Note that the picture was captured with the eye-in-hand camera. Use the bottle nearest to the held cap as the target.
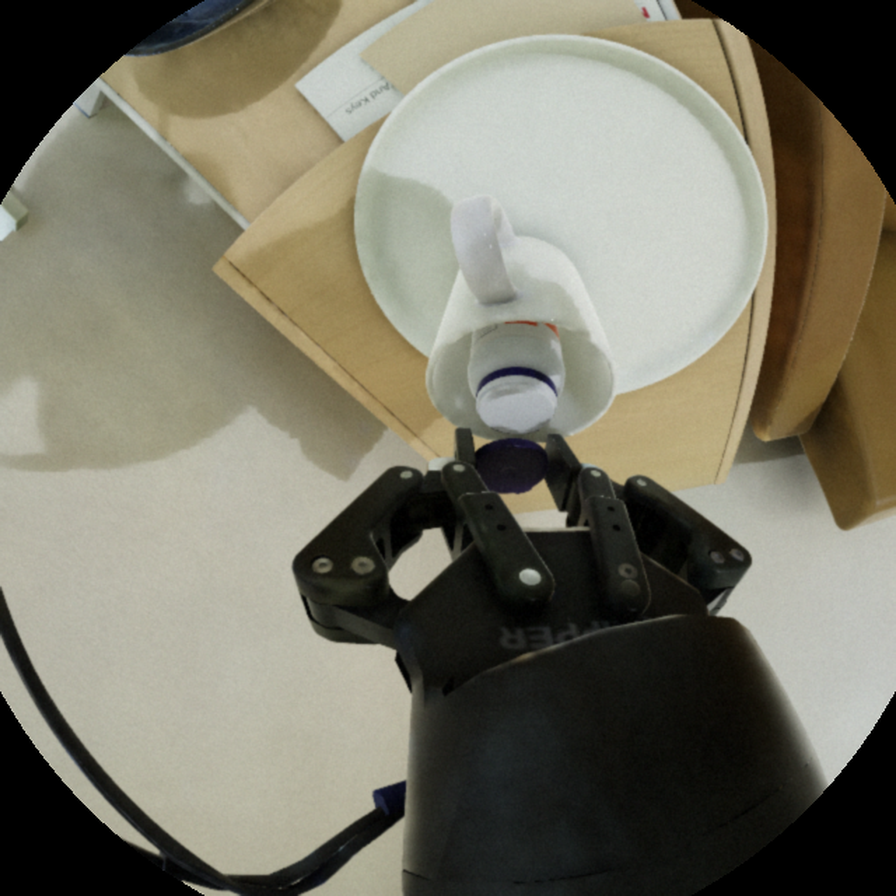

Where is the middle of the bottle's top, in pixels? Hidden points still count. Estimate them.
(516, 413)
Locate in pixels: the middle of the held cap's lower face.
(508, 465)
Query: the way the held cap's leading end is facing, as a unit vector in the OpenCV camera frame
[0.02, -0.76, 0.65]
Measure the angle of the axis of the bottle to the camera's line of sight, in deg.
53 deg
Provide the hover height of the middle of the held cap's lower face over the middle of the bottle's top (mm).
17.6 mm
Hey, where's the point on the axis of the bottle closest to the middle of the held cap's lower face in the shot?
(516, 445)
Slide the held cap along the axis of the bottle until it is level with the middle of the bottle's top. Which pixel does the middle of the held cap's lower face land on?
(509, 434)
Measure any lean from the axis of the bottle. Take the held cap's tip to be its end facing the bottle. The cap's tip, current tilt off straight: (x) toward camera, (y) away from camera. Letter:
y
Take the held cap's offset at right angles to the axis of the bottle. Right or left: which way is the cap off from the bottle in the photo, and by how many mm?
Left, 3.3 mm
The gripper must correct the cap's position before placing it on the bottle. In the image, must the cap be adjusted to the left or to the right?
To the right
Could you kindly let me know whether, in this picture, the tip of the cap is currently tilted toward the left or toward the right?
The tip is tilted toward the left.
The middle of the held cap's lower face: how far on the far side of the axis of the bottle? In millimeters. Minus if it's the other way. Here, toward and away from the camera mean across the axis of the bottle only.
17.9
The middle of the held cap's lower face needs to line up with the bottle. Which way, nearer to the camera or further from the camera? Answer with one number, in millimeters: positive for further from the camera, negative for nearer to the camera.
-17.9
